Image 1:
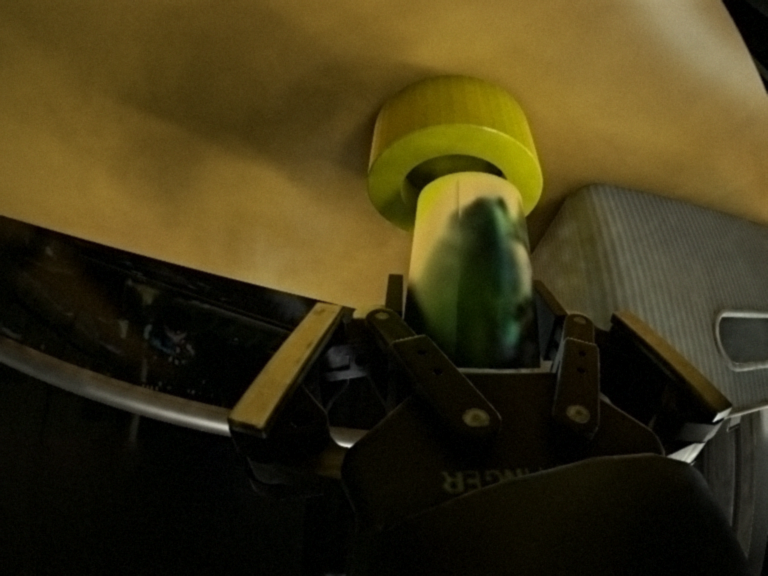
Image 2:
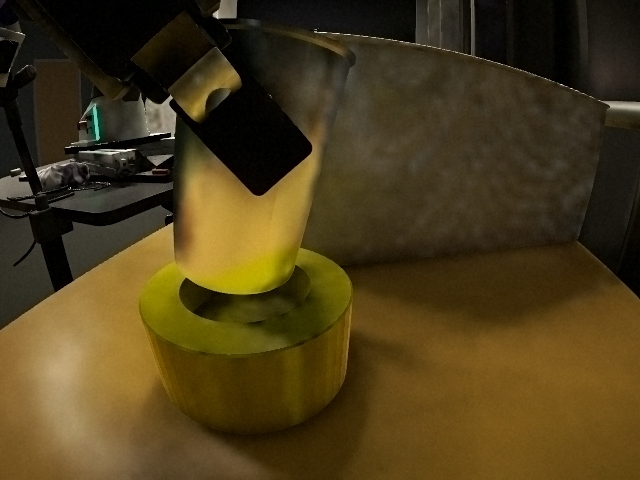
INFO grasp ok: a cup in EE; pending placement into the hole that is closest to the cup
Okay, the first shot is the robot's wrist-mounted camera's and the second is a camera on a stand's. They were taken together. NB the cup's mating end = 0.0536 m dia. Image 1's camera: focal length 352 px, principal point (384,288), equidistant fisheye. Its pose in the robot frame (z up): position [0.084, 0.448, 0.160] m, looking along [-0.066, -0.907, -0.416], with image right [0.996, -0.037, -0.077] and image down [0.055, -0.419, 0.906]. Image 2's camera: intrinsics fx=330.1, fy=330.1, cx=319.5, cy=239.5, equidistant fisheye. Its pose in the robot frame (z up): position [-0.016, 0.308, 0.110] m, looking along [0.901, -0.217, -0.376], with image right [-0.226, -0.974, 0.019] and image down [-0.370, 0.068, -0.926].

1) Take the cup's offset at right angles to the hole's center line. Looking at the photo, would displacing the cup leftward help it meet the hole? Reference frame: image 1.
Yes
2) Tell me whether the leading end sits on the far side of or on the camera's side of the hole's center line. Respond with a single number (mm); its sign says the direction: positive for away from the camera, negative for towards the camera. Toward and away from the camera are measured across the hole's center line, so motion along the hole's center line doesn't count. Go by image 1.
-3
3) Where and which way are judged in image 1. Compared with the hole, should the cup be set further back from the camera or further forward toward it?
Further back
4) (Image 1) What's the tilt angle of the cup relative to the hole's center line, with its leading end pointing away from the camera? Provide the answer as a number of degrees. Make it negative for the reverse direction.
-10
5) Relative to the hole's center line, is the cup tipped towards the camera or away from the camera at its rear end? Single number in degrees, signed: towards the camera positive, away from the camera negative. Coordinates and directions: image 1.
-10
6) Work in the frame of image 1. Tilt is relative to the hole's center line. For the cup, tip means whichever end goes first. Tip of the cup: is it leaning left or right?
Right.
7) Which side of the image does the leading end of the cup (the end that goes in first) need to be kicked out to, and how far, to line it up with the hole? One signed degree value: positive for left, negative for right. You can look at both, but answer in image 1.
2°
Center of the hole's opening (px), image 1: (455,193)
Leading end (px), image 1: (469,196)
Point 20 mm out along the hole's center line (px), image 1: (456,225)
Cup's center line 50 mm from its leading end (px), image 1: (470,294)
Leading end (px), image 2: (233,267)
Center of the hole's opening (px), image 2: (244,283)
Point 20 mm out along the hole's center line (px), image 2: (240,239)
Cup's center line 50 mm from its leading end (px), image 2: (248,150)
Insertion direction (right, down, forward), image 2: [-0.02, 0.93, 0.38]
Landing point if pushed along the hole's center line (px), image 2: (234,276)
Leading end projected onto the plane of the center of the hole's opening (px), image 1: (469,189)
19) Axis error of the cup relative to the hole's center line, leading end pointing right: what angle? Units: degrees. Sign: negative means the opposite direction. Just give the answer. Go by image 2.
-10
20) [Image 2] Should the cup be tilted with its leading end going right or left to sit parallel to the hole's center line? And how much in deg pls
Right, 10°
